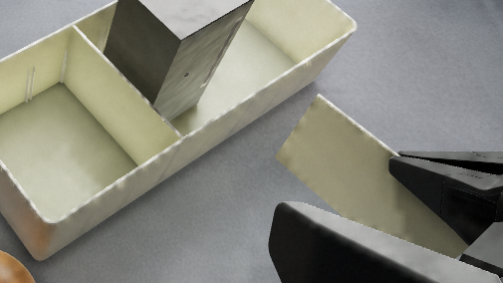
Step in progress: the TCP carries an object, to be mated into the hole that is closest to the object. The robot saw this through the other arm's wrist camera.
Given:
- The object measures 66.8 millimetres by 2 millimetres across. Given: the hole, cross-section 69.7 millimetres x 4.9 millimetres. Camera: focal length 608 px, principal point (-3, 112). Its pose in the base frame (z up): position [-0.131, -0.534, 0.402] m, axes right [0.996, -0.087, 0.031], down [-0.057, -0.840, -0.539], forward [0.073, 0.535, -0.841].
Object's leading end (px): (295, 127)
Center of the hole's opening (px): (220, 54)
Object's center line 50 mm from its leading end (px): (360, 180)
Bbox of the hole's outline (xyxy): [202, 19, 240, 84]
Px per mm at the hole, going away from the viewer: 0.4
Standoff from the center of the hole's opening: 68.4 mm
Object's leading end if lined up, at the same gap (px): (295, 124)
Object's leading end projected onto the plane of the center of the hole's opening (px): (220, 58)
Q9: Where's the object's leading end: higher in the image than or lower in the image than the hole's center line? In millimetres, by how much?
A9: Lower, 1.5 mm
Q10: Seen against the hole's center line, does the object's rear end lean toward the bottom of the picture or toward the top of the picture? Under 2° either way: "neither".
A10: Up
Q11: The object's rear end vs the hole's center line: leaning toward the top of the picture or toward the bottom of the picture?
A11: Up
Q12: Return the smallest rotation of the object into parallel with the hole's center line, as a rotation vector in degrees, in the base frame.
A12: [4, 2, -1]
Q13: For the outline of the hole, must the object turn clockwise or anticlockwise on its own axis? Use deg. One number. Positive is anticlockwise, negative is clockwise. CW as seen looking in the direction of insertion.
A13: 5.0
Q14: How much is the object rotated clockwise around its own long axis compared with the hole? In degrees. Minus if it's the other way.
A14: 5.0
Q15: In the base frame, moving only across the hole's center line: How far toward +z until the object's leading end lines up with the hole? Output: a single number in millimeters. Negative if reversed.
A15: 7.1
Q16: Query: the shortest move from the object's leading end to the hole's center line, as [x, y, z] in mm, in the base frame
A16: [-3.6, -2.0, 7.1]
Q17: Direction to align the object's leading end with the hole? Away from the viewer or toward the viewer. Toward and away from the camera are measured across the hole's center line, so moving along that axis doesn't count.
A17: Toward
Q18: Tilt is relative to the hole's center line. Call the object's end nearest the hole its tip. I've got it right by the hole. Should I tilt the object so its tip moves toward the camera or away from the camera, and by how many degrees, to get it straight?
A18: Tip toward the camera, 3.2°
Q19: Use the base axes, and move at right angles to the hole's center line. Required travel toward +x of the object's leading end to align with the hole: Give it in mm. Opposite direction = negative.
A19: -3.6
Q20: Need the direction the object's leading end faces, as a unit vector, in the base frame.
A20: [-0.50, 0.87, -0.08]
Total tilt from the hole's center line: 4.7°
